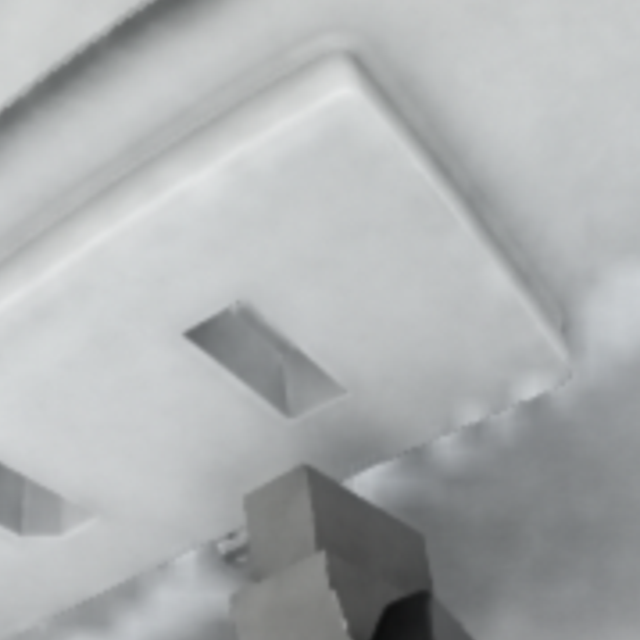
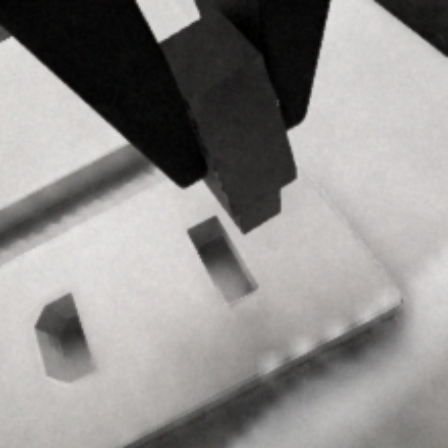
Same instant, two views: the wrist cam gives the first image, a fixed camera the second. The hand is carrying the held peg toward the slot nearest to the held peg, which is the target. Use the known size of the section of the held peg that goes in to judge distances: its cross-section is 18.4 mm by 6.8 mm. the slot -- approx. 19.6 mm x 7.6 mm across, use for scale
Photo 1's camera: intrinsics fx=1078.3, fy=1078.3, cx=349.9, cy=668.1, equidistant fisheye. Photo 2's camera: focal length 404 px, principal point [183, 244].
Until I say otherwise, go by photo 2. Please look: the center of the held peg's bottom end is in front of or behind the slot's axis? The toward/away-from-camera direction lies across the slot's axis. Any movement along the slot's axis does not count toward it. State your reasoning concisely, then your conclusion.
Photo 2: leading end at [230, 183], slot at [220, 257]
Photo 1: leading end at [337, 516], slot at [269, 365]
Let g be the gap along the axis, d the offset away from photo 2's camera, and s the offset to the right in photo 2
s ≈ 5.5 mm
In photo 2 it looks 10.8 mm out along the axis: 0.42 g + 0.9 d - 0.07 s = 10.8
In photo 1 it looks 14.2 mm out along the axis: 0.77 g - 0.61 d - 0.2 s = 14.2
Solving: g = 21.7 mm, d = 2.3 mm
=> Behind
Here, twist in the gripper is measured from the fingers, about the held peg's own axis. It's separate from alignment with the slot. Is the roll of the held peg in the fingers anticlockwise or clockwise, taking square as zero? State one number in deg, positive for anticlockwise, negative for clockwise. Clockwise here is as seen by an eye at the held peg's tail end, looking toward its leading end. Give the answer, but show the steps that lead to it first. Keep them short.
Across its leading end, its midline runs from [212, 194] to [248, 172]
Square in the fingers, that would run from [212, 193] to [248, 172]
So it's rolled about 2° anticlockwise
=> 2
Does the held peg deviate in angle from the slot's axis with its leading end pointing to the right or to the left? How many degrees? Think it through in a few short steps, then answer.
Leading end at [230, 183]
20 mm back along its center line: [210, 91]
If it were straight, that would be at [209, 89]
The difference has a component of 0.2 px to the right
At about 8.54 px/mm, that's 0.2 / 8.54 = 0.0 mm
Its tail end leans asin(0.0 / 20) = 0° that way
=> 0°
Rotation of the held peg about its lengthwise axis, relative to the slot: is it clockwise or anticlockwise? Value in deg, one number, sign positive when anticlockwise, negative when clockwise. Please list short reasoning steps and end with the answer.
Across its leading end, its midline runs from [212, 194] to [248, 172]
Matched to the slot, that would run from [211, 192] to [248, 173]
So it's rolled about 5° anticlockwise
=> 5
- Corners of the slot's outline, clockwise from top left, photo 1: [181, 335], [243, 300], [349, 394], [291, 422]
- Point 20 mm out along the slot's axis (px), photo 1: [288, 528]
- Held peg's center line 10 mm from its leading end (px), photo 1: [353, 615]
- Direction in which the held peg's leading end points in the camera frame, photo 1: [-0.14, -0.92, 0.38]
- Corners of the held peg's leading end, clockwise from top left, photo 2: [185, 157], [218, 137], [281, 212], [243, 235]
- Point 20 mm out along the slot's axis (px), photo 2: [202, 209]
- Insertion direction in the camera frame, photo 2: [0.23, 0.43, 0.88]
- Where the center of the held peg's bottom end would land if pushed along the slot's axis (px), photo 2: [243, 241]
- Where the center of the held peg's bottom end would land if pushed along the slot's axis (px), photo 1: [310, 336]
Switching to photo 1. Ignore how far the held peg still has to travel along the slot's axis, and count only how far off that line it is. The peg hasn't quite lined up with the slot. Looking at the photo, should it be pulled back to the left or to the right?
It should be pulled back to the left.
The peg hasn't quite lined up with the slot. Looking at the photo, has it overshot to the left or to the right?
It has overshot to the right.
